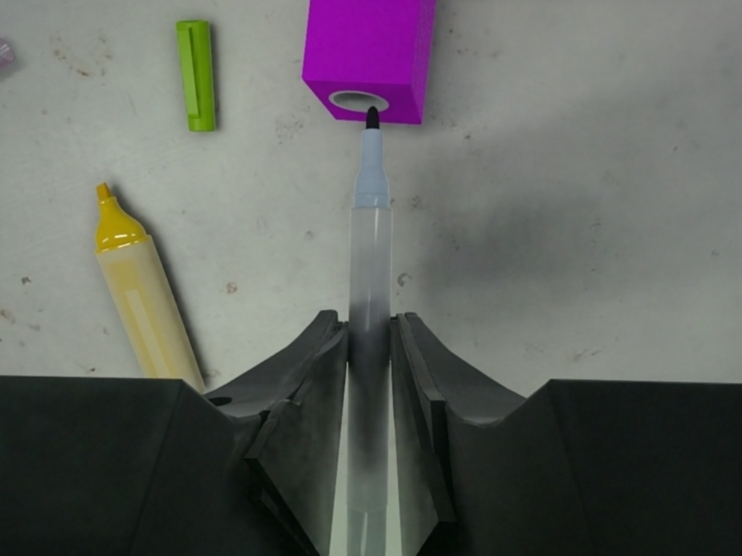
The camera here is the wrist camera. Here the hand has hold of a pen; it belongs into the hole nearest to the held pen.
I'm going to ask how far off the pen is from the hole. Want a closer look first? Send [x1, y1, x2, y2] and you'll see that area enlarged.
[270, 70, 470, 270]
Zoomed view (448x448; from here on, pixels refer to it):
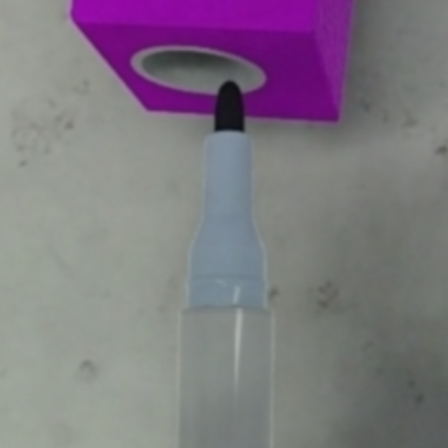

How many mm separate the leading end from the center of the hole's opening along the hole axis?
1.9 mm

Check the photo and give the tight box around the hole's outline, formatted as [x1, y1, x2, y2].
[140, 50, 255, 90]

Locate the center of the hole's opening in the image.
[198, 71]

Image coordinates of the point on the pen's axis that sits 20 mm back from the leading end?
[227, 229]

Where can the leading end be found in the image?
[229, 80]

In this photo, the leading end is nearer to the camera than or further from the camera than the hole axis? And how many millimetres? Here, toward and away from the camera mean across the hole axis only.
3.8 mm nearer

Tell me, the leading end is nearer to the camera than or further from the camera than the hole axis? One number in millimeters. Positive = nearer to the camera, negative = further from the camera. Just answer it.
3.8

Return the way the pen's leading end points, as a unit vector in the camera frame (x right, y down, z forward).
[0.02, -1.00, -0.03]

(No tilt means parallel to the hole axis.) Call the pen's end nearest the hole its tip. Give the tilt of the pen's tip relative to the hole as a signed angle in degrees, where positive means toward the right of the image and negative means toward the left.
-6°

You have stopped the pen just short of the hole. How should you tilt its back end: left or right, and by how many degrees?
Left, 6°

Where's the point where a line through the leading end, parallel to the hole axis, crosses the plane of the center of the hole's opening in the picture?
[231, 66]

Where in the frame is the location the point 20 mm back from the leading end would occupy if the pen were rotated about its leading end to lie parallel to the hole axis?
[213, 228]

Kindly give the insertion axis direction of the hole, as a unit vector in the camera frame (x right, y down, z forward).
[0.11, -0.99, -0.03]
